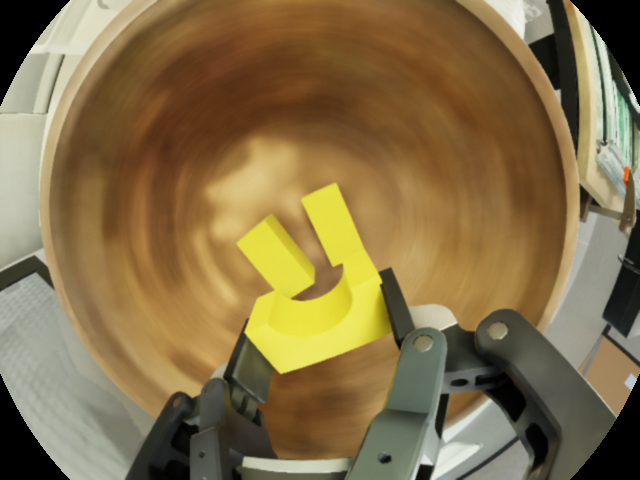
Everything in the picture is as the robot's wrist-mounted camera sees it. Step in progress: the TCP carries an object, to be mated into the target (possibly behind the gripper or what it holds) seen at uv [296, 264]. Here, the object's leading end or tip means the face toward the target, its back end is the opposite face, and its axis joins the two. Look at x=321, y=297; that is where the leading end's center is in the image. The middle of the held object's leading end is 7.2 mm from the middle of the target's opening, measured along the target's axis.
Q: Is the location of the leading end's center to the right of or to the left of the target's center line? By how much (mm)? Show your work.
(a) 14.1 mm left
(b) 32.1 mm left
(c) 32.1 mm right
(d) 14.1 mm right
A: Leading end at x=321, y=297, target at x=296, y=264
Gap along the axis ≈ 7.2 mm
Pushed straight in, it lands at x=321, y=290
Its miss has a component of 26.8 px right
Scale that way ≈ 1.9 px/mm
Offset = 26.8 / 1.9 = 14.1 mm
=> d
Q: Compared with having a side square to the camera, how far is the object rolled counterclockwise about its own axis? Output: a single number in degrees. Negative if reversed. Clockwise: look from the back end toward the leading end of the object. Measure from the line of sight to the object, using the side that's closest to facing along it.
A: 23
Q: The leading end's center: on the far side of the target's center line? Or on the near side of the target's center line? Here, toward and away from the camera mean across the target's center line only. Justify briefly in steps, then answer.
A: Leading end at x=321, y=297, target at x=296, y=264
Gap along the axis ≈ 7.2 mm
Pushed straight in, it lands at x=321, y=290
Its miss has a component of 24.1 px to the far side
Scale that way ≈ 1.7 px/mm
Offset = 24.1 / 1.7 = 14.2 mm
=> far side
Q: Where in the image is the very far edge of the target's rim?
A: x=291, y=407
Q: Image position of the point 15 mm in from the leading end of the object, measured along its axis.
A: x=322, y=314
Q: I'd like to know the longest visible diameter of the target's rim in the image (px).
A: 393
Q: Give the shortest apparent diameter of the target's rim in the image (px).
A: 380
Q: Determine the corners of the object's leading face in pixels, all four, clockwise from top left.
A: x=257, y=297, x=364, y=248, x=384, y=294, x=285, y=336
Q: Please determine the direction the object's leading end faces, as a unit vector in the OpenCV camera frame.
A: [-0.03, -0.31, 0.95]
